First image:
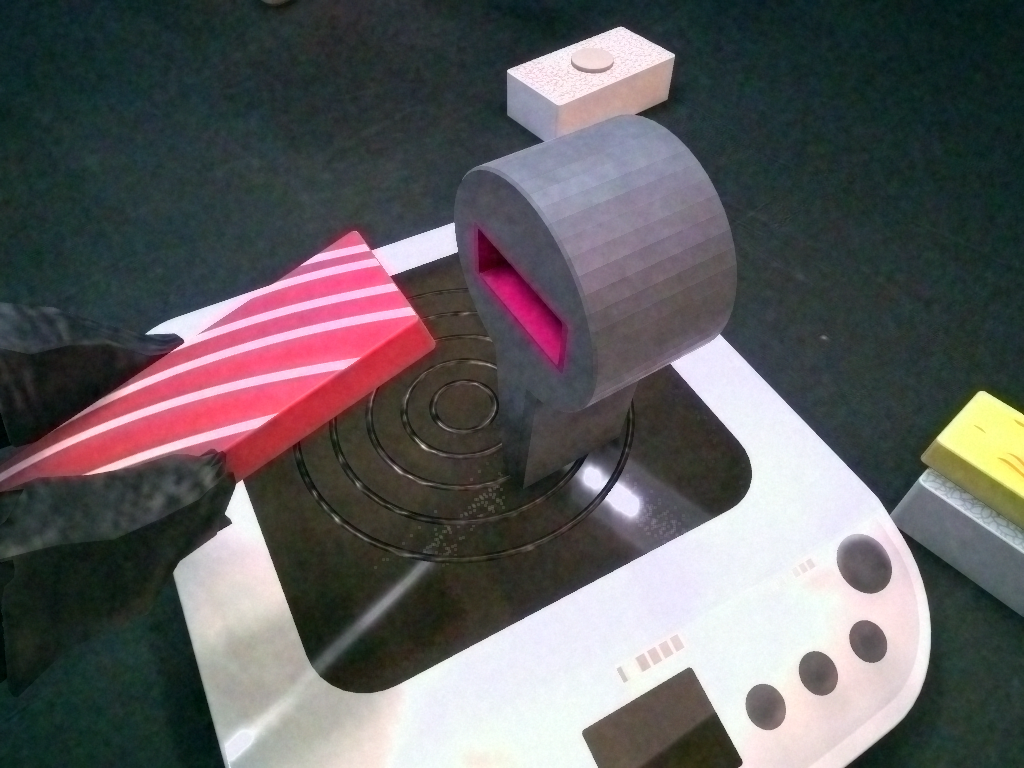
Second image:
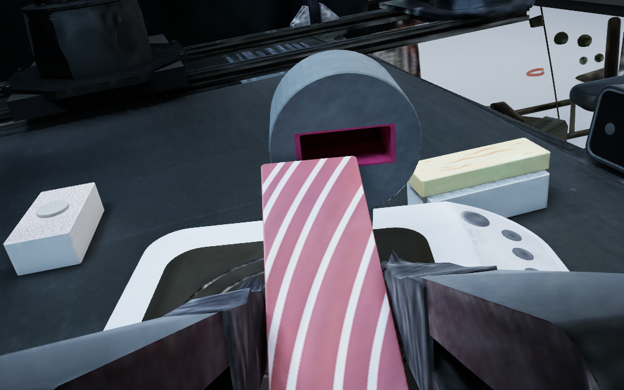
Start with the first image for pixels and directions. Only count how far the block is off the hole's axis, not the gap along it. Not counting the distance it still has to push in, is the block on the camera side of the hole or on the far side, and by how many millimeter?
On the far side, 7 mm.

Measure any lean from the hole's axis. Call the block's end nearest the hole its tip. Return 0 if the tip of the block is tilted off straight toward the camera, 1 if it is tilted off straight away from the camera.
0

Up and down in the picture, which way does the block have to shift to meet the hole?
Down

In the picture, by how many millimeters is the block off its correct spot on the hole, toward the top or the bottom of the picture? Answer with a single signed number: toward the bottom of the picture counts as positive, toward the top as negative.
-10 mm

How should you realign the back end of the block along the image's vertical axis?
Tilt it up

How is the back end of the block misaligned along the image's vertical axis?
Tilted down

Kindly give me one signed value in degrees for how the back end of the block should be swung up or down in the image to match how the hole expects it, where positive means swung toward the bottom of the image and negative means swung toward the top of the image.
-11°
